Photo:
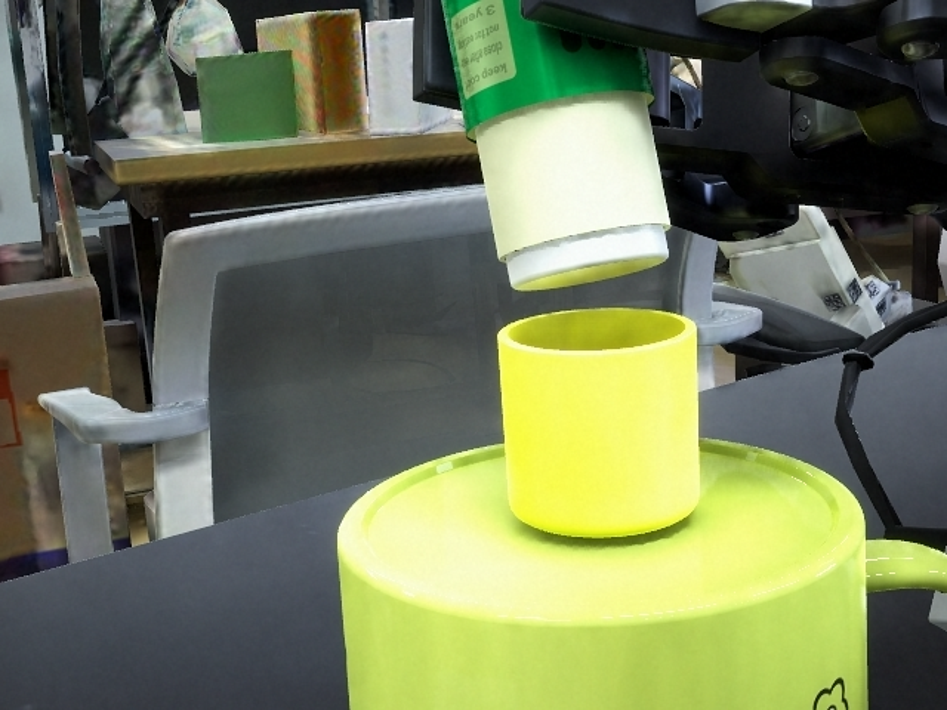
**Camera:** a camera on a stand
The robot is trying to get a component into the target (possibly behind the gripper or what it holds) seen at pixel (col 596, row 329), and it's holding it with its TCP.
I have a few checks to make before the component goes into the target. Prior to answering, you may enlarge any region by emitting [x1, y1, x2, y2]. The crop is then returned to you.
[330, 0, 810, 480]
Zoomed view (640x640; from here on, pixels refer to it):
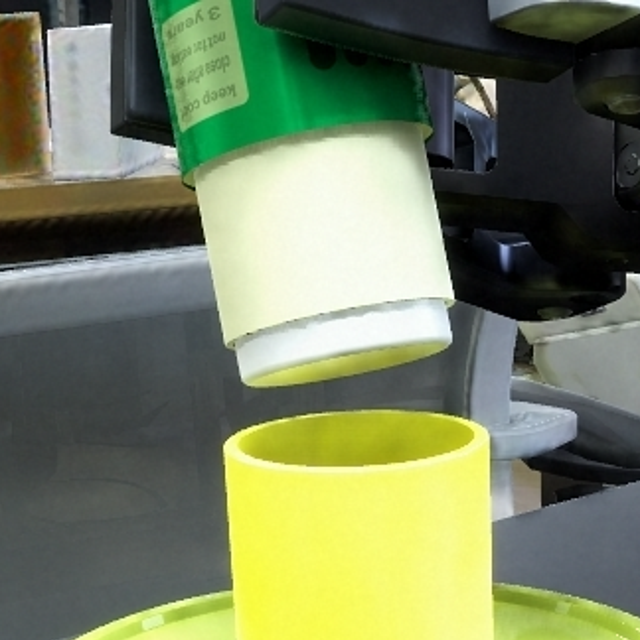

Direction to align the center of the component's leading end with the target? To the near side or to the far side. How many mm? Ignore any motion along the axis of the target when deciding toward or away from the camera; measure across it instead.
0.0 mm

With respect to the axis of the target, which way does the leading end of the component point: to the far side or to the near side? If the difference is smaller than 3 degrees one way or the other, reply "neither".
near side

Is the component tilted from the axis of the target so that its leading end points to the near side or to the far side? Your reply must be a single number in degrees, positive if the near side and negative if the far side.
+16.6

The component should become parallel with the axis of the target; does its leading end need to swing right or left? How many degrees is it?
8.3 degrees left

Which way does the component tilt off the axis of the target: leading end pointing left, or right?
right

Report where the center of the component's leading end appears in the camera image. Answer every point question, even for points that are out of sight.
[347, 366]

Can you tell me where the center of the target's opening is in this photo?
[355, 438]

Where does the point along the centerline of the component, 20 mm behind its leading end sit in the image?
[315, 199]

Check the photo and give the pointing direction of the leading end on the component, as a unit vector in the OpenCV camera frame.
[0.18, 0.98, -0.06]

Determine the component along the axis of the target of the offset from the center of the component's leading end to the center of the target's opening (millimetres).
8.7

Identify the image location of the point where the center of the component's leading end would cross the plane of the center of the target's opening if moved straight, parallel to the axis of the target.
[350, 438]

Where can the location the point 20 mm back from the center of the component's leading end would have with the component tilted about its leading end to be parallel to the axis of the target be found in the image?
[340, 193]
